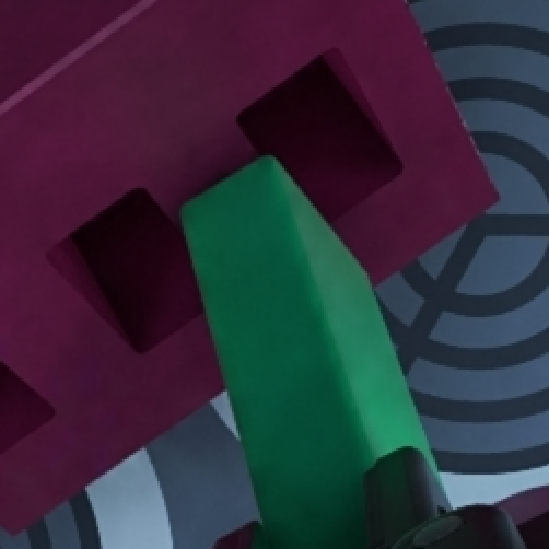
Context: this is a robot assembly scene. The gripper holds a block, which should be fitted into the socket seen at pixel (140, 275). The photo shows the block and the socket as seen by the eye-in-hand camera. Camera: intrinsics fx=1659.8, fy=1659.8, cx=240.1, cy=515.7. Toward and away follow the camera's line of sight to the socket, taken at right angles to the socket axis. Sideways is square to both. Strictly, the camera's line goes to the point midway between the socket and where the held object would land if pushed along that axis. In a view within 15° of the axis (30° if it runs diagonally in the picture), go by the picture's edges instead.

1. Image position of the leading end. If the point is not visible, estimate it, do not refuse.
(275,240)
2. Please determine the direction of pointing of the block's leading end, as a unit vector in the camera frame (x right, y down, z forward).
[-0.20, -0.76, 0.61]
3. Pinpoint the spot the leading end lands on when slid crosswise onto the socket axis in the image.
(158,306)
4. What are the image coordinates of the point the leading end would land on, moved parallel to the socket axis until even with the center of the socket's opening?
(255,209)
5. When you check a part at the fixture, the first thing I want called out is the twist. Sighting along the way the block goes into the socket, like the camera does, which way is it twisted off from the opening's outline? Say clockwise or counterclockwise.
counterclockwise
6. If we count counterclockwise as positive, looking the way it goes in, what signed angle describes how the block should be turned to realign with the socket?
-5°
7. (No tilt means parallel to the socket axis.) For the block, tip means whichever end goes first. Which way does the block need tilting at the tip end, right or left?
Left
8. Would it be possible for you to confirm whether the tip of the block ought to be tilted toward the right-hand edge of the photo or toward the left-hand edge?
It ought to be tilted toward the left-hand edge.
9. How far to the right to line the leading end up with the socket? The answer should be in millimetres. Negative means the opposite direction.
-18.1
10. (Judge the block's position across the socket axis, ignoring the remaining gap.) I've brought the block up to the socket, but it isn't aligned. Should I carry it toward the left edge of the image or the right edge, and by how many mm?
The left edge, 18.1 mm
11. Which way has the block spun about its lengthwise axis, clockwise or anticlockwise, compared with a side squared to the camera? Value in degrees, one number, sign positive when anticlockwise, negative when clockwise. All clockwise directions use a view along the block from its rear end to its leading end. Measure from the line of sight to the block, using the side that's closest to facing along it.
17
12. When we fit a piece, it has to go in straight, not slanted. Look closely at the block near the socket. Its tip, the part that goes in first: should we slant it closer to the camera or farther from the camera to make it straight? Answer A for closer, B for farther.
A
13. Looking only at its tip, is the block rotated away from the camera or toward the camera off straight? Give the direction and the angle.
Away from the camera, 9°
